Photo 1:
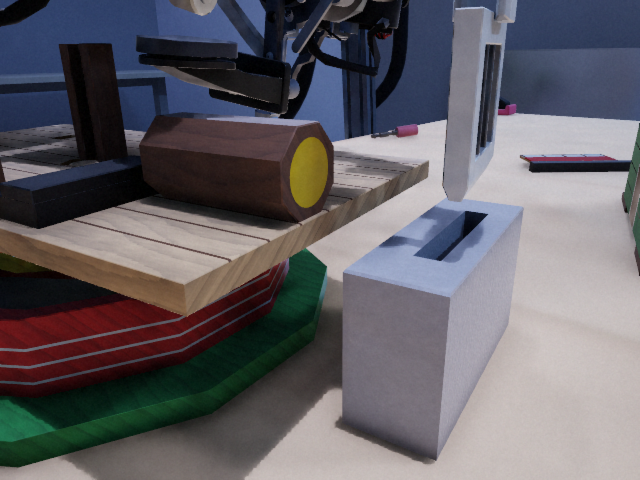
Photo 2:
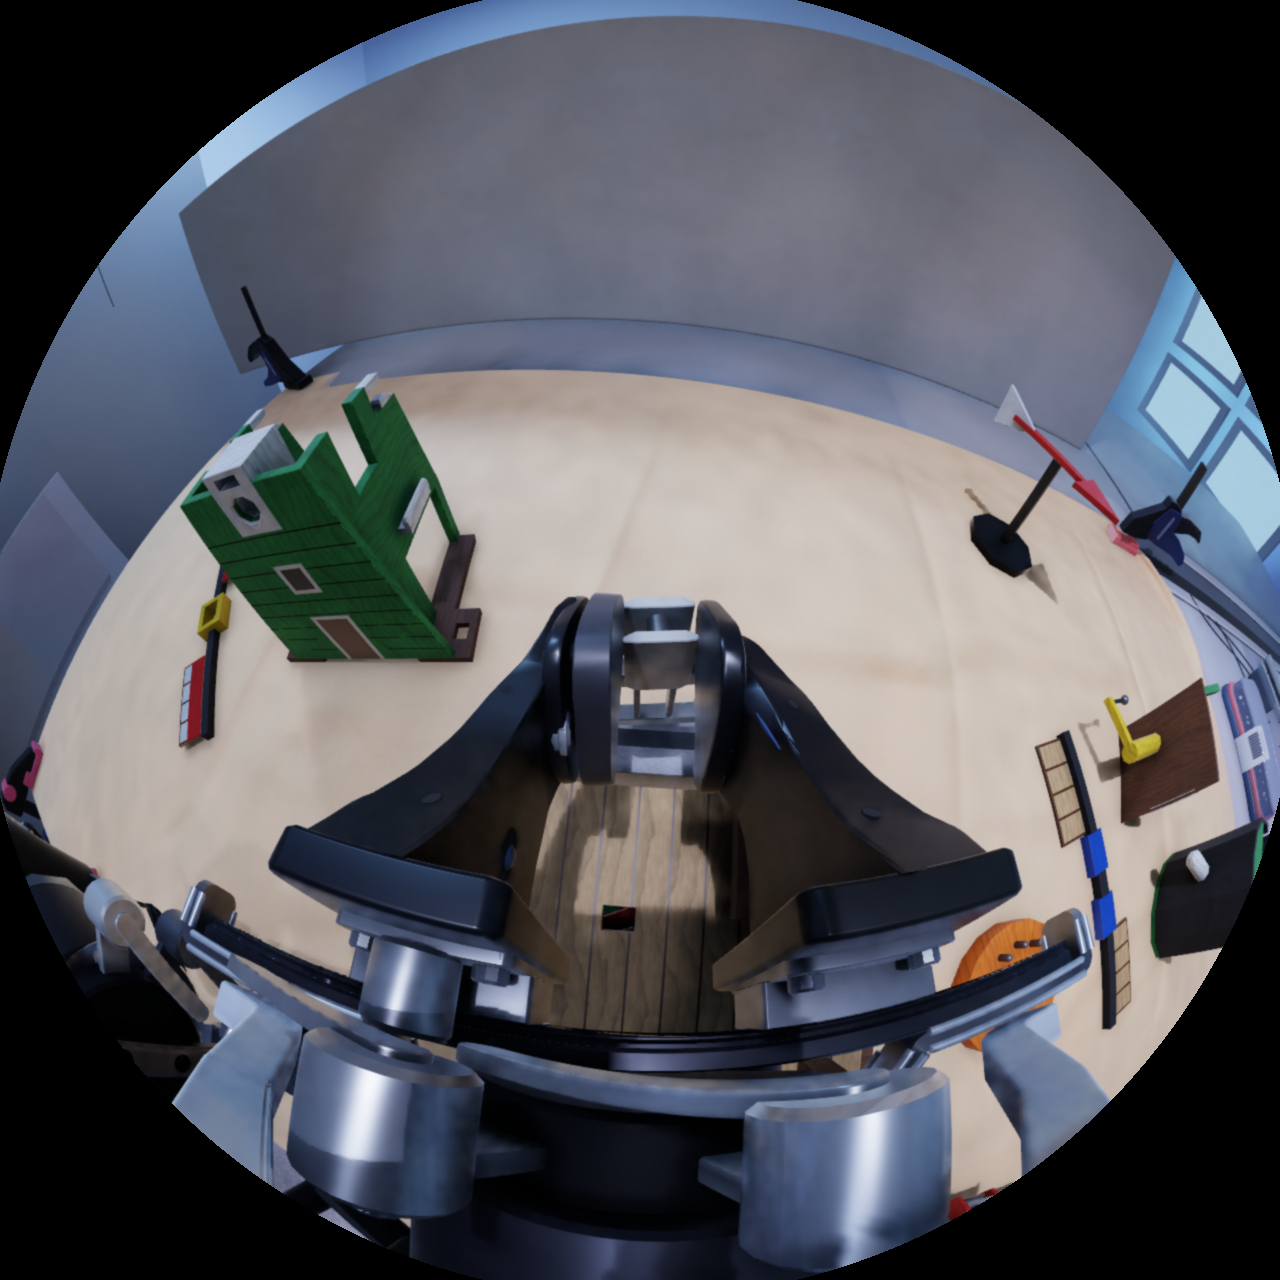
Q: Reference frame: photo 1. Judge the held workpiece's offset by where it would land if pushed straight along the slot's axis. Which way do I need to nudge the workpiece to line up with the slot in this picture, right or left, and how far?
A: Left, 2.7 mm
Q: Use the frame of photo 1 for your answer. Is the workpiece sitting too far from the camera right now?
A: Yes
